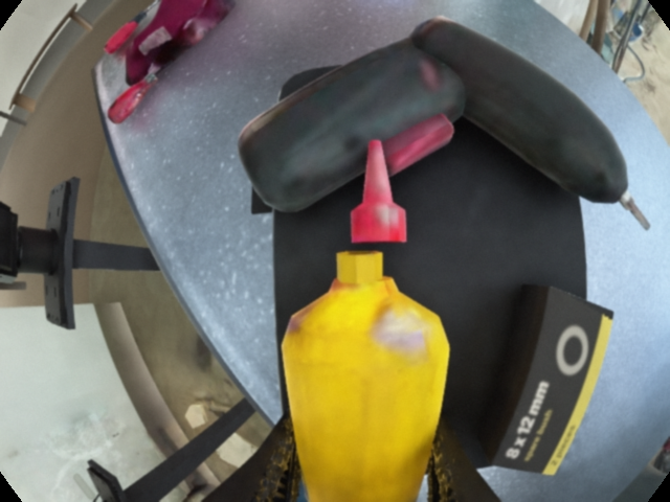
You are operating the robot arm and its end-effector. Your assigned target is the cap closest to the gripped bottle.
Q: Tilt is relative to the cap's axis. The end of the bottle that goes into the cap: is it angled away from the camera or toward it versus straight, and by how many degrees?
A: Toward the camera, 3.9°

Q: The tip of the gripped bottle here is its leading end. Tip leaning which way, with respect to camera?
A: Toward the camera.

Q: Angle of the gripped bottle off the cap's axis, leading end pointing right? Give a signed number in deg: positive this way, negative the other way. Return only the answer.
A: -1.2

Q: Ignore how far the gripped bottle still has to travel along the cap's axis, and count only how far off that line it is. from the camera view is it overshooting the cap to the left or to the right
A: to the left

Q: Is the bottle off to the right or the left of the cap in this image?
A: The left

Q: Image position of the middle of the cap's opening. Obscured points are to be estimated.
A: [378, 241]

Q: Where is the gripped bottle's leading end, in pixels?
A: [359, 252]

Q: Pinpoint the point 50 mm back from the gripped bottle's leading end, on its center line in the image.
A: [360, 383]

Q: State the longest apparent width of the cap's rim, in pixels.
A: 46 px

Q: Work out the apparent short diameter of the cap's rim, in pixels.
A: 1 px

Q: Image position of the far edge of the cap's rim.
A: [378, 241]

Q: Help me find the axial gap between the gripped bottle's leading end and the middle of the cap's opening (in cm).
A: 0.40 cm

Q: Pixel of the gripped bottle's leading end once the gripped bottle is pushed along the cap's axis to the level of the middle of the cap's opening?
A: [359, 240]

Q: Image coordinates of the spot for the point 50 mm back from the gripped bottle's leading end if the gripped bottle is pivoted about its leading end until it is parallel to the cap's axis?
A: [357, 388]
